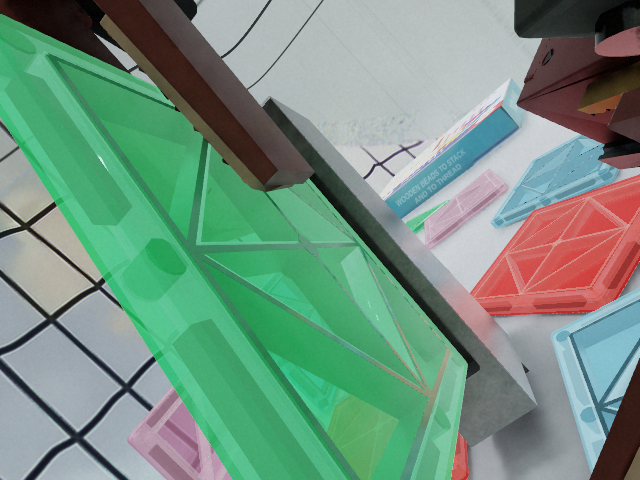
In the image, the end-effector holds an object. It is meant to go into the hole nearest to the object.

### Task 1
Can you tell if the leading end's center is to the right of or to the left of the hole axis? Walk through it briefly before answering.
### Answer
Leading end at [357, 251], hole at [374, 265]
Gap along the axis ≈ 11.9 mm
Pushed straight in, it lands at [367, 248]
Its miss has a component of 7.4 px to the left
Scale that way ≈ 3.5 px/mm
Offset = 7.4 / 3.5 = 2.1 mm
Answer: left
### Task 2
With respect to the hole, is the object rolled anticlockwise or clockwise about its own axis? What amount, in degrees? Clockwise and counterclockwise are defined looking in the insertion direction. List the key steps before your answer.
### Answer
Across its leading end, its midline runs from [272, 152] to [457, 369]
Matched to the hole, that would run from [274, 149] to [454, 371]
So it's rolled about 1° anticlockwise
Answer: anticlockwise, 1°
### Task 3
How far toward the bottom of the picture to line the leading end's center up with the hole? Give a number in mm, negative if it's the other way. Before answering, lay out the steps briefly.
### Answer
Leading end at [357, 251], hole at [374, 265]
Gap along the axis ≈ 11.9 mm
Pushed straight in, it lands at [367, 248]
Its miss has a component of 17.0 px toward the top of the picture
Scale that way ≈ 3.53 px/mm
Offset = 17.0 / 3.53 = 4.8 mm
Answer: 4.8
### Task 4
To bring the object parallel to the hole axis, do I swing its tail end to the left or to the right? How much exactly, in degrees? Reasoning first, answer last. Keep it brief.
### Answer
Leading end at [357, 251]
50 mm back along its center line: [260, 260]
If it were straight, that would be at [274, 281]
The difference has a component of 14.5 px to the left
At about 6.26 px/mm, that's 14.5 / 6.26 = 2.3 mm
Its tail end leans asin(2.3 / 50) = 3° that way, so its leading end points to the right
Answer: right, 3°
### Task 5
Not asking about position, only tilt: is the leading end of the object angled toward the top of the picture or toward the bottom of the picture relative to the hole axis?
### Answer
down
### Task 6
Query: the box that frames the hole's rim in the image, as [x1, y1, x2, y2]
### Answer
[280, 155, 482, 386]
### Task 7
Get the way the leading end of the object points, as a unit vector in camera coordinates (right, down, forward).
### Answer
[0.37, 0.00, 0.93]
